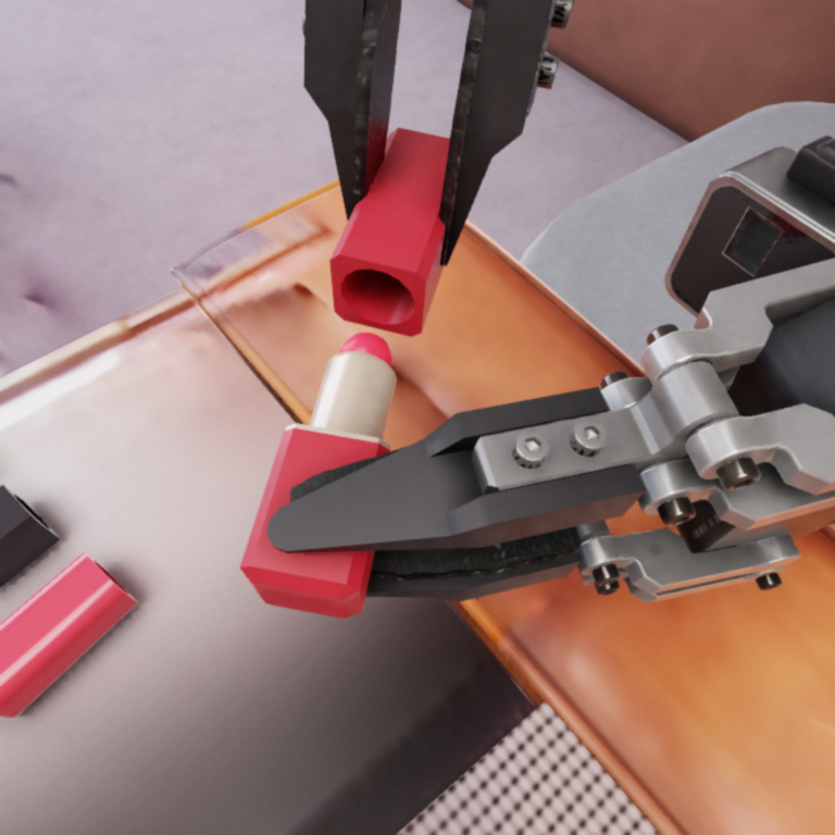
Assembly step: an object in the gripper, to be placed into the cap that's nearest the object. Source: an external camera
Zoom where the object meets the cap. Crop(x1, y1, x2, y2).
crop(260, 230, 530, 500)
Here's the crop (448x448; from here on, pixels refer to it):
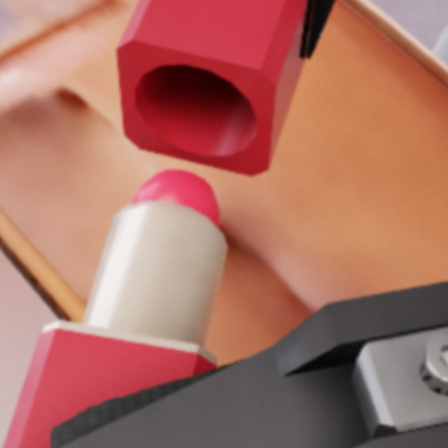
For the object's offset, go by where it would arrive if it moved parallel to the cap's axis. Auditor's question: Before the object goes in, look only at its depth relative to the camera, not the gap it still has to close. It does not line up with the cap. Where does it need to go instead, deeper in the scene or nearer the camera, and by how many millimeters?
Nearer the camera, 9.1 mm
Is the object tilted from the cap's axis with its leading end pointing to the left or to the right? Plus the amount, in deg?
5° left
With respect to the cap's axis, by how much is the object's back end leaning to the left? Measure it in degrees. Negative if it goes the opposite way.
-5
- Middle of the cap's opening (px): (195, 112)
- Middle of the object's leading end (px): (184, 181)
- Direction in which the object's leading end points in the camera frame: [0.17, -0.85, 0.50]
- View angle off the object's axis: 54°
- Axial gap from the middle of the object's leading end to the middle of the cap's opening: 0.0043 m
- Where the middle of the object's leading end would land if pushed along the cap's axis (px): (193, 157)
